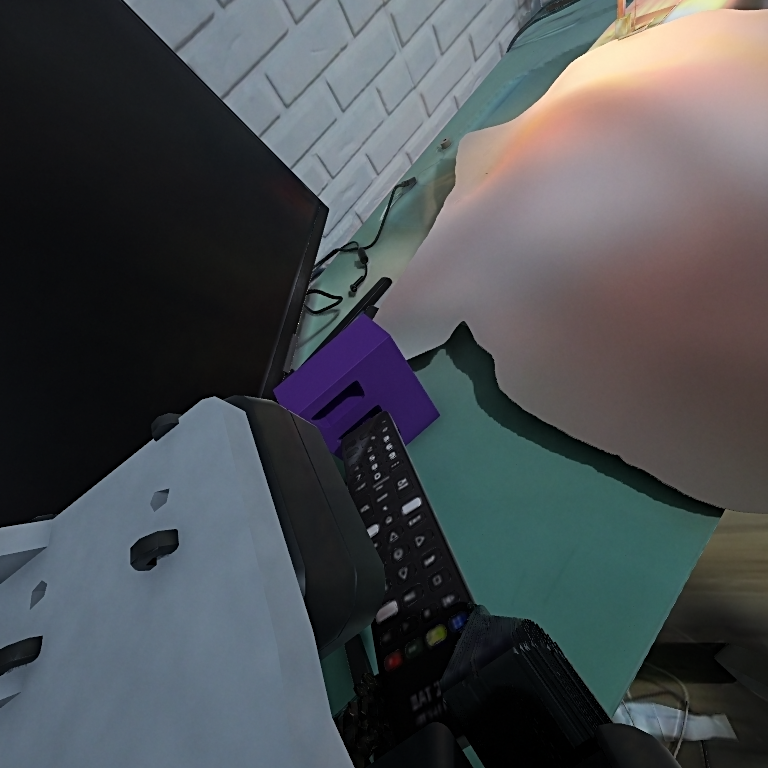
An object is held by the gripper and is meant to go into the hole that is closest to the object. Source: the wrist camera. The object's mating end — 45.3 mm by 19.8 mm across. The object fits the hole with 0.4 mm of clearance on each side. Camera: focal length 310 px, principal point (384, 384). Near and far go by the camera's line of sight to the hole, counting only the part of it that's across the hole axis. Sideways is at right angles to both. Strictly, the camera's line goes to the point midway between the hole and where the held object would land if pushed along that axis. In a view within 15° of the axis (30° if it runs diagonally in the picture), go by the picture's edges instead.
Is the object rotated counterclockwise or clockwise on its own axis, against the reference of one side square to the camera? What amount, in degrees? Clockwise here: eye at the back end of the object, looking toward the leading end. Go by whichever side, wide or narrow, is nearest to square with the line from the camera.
20 degrees counterclockwise
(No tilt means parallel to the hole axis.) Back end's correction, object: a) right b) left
a
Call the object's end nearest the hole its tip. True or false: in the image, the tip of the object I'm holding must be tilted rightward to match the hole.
False
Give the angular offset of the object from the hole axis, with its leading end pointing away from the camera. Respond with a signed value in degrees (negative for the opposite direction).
15
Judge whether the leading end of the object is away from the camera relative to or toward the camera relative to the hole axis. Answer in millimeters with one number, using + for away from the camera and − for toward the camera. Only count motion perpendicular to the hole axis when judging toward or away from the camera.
-10.5
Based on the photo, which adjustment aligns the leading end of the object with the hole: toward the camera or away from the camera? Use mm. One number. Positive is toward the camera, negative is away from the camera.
-10.5
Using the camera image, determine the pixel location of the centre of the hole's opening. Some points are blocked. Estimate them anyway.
(362, 427)
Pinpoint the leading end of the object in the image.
(368, 430)
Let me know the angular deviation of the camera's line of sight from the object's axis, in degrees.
37
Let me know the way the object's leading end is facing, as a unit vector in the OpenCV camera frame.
[-0.22, -0.45, 0.86]
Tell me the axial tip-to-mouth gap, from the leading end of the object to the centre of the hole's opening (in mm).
15.2
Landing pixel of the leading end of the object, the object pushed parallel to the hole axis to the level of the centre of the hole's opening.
(360, 419)
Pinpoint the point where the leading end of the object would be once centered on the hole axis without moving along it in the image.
(371, 438)
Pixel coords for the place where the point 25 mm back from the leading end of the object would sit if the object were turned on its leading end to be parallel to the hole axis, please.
(384, 451)
